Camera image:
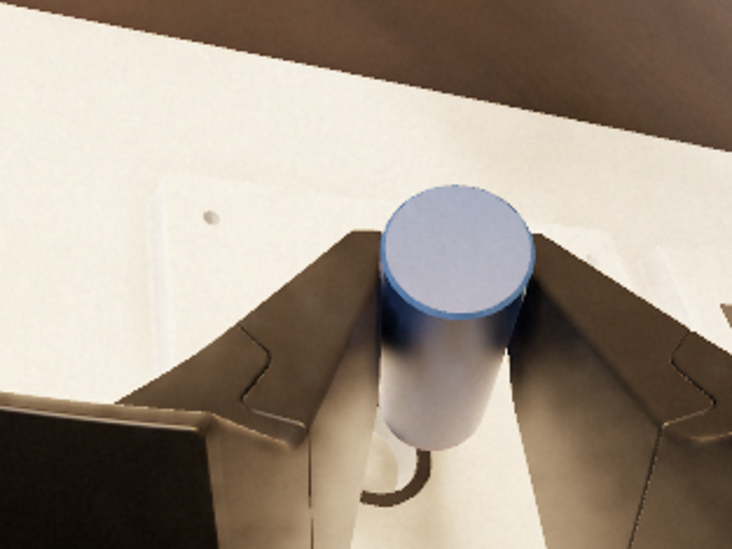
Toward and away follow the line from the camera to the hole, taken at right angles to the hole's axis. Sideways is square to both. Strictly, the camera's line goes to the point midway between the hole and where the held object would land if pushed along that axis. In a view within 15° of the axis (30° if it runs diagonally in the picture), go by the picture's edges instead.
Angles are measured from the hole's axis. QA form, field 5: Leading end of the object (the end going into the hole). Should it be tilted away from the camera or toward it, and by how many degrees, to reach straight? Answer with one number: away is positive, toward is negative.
-24°
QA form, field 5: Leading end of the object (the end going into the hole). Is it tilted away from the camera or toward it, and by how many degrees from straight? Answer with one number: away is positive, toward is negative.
24°
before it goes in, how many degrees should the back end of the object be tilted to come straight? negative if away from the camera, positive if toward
-24°
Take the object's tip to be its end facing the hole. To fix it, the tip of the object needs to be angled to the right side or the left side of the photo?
It needs to be angled to the left side.
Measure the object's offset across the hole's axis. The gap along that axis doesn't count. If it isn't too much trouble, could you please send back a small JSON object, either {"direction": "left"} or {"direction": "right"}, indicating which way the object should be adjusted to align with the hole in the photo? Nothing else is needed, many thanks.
{"direction": "left"}
